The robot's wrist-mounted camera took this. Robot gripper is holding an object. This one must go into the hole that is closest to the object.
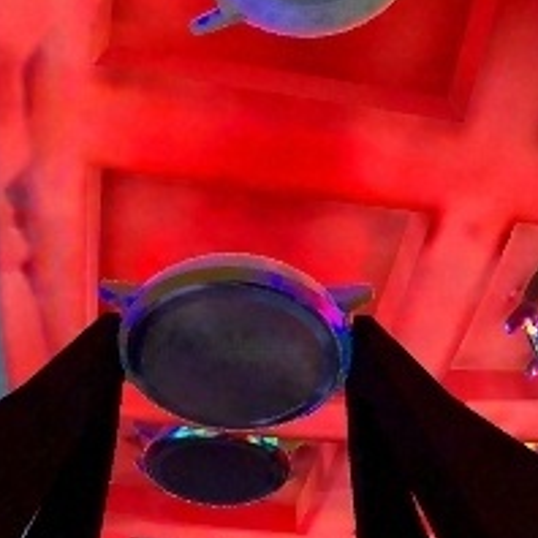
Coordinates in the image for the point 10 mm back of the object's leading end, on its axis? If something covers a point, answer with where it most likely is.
(233, 362)
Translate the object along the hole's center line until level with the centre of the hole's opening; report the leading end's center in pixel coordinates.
(239, 284)
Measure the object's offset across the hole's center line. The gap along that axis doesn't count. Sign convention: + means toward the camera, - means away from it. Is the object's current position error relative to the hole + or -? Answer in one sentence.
The error is +.
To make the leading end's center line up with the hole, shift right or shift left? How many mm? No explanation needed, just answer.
right, 1 mm
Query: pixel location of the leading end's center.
(236, 325)
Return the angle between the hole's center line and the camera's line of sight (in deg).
41.5 deg
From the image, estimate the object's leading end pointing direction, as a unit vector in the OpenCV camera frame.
[0.03, -0.40, 0.91]
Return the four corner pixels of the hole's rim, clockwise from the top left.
(85, 162), (434, 212), (362, 398), (86, 362)
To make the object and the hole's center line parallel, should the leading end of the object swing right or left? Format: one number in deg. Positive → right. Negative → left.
-0.2
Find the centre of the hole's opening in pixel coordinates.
(241, 300)
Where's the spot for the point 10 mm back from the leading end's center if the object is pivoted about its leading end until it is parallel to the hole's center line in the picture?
(233, 362)
